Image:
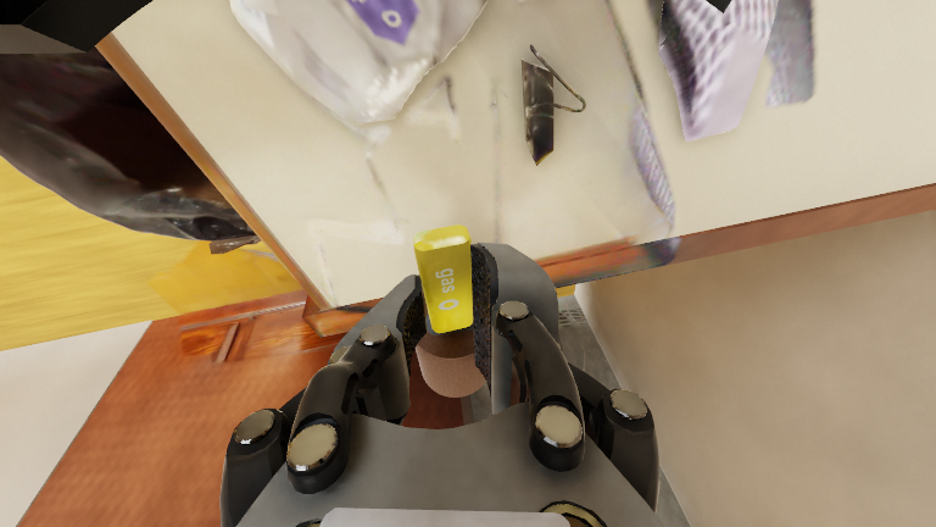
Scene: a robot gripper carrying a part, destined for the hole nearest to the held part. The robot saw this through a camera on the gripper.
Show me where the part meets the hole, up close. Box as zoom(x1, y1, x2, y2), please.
zoom(360, 200, 550, 390)
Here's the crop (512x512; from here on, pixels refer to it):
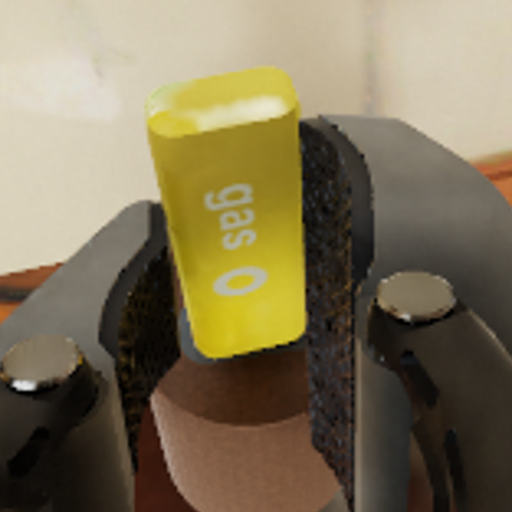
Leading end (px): (249, 329)
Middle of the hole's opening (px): (250, 322)
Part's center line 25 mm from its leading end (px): (240, 252)
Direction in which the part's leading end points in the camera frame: [0.03, 0.65, 0.76]
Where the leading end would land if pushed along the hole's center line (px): (250, 334)
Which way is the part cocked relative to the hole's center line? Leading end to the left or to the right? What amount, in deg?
1° right
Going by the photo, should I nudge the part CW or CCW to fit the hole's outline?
Nudge it 4° CW.
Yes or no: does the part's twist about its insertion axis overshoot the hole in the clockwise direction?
No
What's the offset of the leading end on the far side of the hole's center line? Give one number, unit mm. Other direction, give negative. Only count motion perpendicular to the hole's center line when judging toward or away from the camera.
-3
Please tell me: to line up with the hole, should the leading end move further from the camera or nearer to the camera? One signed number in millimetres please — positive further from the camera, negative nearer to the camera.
+3
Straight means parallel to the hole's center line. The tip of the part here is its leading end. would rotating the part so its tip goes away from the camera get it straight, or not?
no
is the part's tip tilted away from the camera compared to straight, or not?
yes
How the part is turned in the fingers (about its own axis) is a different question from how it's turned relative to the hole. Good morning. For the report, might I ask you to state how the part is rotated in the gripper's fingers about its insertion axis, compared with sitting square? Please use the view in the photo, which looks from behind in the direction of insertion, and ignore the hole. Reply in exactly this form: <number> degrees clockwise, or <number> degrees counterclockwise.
10 degrees counterclockwise
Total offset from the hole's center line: 3 mm
